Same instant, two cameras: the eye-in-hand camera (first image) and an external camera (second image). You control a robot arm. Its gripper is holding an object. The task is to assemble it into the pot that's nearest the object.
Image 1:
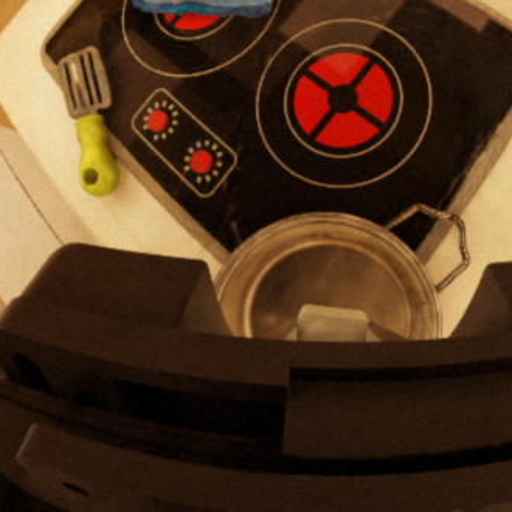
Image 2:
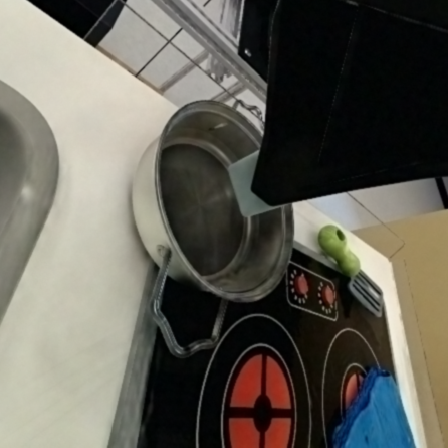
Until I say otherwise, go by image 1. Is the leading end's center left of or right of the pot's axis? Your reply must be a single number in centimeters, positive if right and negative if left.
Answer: 0.66
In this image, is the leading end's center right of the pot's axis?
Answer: Yes
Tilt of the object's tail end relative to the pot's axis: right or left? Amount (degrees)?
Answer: Right, 7 degrees
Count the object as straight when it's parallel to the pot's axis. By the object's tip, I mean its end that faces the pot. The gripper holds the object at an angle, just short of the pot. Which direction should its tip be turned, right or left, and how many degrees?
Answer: Right, 7 degrees
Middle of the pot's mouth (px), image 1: (318, 331)
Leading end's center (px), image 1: (330, 336)
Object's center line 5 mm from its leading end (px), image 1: (330, 339)
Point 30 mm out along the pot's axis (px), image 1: (305, 346)
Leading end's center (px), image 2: (250, 188)
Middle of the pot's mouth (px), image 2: (238, 192)
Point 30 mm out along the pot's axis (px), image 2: (287, 173)
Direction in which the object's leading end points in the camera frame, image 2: [-0.65, 0.35, 0.67]
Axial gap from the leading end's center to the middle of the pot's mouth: 1.26 cm
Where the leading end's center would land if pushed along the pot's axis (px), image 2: (231, 195)
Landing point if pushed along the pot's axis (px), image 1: (334, 330)
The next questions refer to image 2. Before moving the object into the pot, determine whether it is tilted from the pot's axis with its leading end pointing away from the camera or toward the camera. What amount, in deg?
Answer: Away, 7 degrees
